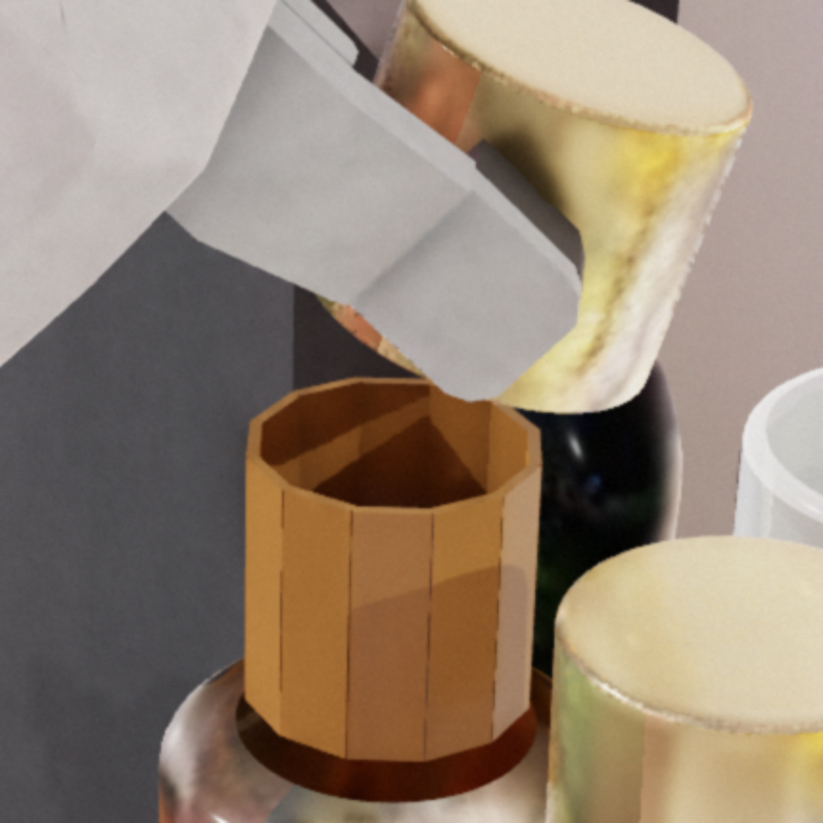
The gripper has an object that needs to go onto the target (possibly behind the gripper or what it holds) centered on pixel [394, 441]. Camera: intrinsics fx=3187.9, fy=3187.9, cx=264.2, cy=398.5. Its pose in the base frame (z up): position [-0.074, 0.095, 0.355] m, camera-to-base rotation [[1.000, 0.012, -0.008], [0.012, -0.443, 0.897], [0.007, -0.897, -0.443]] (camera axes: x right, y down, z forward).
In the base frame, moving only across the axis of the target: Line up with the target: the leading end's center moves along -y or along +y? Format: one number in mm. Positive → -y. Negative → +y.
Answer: -1.1

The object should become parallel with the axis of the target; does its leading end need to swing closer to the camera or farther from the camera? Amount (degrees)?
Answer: closer, 1°

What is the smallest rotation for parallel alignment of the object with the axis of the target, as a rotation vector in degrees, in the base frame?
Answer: [-2, -17, 0]

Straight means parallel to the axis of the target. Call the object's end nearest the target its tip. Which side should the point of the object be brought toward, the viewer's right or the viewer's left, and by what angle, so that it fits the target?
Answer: The viewer's right, 17°

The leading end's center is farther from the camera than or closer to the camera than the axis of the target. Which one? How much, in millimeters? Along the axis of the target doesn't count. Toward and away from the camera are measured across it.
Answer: closer, 0.7 mm

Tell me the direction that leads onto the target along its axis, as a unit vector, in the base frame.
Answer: [0.00, 0.00, -1.00]

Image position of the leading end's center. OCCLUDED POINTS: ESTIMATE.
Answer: (477, 317)

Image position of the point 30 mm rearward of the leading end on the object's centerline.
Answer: (568, 78)

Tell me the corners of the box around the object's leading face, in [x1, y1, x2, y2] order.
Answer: [306, 227, 646, 415]

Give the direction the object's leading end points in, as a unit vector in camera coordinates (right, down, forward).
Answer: [-0.29, 0.84, 0.45]

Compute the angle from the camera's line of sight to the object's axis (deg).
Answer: 66°

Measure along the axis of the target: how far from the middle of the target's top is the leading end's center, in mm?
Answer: 16.2 mm

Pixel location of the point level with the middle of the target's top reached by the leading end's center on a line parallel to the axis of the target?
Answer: (471, 447)
